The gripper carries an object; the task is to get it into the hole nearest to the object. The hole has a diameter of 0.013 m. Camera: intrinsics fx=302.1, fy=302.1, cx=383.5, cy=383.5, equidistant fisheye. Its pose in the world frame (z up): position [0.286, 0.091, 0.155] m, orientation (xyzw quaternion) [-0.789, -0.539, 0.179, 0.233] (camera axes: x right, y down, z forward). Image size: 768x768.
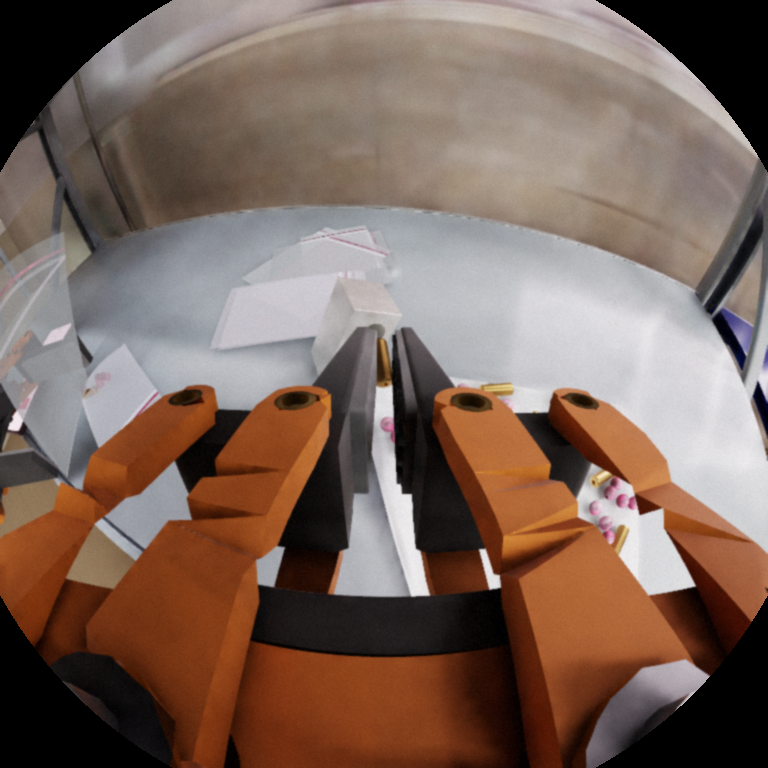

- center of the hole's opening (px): (372, 334)
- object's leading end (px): (377, 342)
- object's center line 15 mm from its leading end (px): (383, 374)
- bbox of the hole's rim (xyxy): [359, 323, 385, 343]
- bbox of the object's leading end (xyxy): [368, 336, 386, 347]
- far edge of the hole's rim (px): (376, 342)
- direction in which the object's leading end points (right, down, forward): [-0.15, -0.89, 0.43]
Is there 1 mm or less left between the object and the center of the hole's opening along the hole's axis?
no
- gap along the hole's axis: 17 mm
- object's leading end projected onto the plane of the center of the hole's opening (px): (364, 316)
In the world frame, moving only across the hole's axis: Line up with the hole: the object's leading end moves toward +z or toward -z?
-z
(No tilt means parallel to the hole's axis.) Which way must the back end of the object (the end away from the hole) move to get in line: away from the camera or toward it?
Toward it
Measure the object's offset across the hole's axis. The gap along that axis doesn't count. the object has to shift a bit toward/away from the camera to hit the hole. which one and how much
away, 13 mm
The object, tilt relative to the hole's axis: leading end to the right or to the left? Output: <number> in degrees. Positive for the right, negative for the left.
14
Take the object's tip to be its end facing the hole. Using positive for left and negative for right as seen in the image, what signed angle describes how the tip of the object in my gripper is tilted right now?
-14°
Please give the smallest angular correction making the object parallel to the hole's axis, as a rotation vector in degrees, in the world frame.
[0, -9, 12]
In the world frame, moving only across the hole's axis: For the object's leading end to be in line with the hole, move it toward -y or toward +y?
+y
